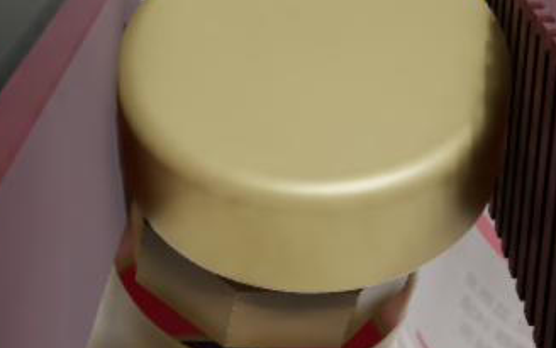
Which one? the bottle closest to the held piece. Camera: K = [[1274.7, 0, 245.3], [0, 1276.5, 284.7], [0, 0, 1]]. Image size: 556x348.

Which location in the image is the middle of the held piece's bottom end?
[310, 149]
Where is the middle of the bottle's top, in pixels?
[281, 182]
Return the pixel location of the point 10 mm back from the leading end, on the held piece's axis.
[312, 65]
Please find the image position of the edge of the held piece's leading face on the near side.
[276, 293]
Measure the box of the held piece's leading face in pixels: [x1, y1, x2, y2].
[124, 28, 496, 295]
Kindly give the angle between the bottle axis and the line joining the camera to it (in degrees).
45 deg
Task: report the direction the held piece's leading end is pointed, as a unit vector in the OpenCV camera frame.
[0.02, 0.63, 0.78]
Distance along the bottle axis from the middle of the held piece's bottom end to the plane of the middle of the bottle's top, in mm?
4.8 mm
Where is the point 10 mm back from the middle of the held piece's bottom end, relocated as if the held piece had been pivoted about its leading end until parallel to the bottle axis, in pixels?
[332, 65]
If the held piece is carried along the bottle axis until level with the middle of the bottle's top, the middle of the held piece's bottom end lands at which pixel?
[300, 186]
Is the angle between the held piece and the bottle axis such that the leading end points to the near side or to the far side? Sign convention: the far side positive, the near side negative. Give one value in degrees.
2
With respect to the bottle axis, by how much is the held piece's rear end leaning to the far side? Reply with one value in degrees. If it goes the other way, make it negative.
-2
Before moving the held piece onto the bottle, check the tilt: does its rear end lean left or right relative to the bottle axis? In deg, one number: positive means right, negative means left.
-10
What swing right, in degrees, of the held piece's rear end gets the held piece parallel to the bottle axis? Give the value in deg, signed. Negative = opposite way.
10
